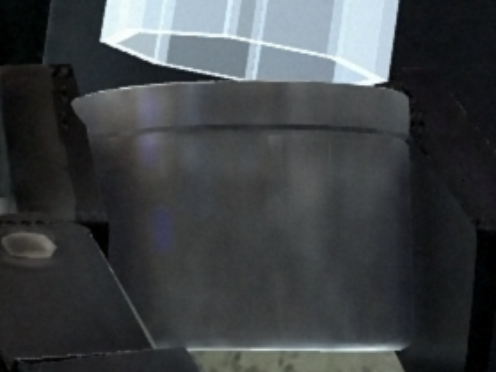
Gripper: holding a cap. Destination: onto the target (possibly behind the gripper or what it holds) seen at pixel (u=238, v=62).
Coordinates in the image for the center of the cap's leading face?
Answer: (234, 99)
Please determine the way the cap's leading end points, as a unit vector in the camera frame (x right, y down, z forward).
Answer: [0.00, -0.98, 0.22]
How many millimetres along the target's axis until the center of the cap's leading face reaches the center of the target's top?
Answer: 3 mm
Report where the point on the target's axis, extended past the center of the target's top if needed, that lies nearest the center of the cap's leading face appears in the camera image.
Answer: (233, 93)
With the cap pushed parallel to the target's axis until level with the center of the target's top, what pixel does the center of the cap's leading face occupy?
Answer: (239, 69)
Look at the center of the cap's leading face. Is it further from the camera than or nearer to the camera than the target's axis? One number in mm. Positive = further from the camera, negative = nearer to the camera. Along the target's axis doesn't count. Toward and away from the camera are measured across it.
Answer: 4
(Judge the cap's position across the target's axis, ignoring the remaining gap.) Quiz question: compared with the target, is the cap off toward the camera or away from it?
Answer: Away from it
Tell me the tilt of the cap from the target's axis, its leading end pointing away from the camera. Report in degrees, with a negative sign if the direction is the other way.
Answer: 0.5
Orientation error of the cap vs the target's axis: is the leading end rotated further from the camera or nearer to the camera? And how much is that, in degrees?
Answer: 0.5 degrees further
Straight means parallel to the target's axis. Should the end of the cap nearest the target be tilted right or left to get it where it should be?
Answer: right
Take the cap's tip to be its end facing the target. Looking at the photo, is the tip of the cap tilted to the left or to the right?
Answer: To the left.
